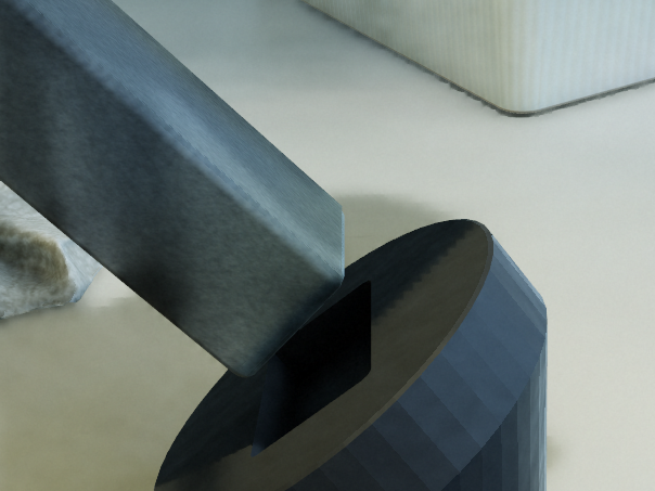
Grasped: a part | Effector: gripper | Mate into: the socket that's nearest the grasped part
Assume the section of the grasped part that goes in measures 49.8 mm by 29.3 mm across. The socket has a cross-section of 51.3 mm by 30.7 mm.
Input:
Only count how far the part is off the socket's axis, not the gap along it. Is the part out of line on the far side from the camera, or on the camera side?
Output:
On the camera side, 2.2 mm.
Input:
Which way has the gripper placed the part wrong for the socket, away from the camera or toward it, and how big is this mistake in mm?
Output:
Toward the camera, 2.2 mm.
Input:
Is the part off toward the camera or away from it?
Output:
toward
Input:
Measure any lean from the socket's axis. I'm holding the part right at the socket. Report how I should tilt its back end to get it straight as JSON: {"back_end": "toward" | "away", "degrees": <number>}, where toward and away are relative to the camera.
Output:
{"back_end": "toward", "degrees": 2.7}
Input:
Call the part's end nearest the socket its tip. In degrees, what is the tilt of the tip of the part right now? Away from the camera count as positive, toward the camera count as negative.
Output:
-2.7°
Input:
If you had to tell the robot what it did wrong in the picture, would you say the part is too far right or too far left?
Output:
I'd say it's too far right.
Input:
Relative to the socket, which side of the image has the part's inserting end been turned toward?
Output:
Right
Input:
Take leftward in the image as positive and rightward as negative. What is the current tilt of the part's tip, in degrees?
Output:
-7.9°
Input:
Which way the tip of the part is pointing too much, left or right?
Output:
It points too much to the right.
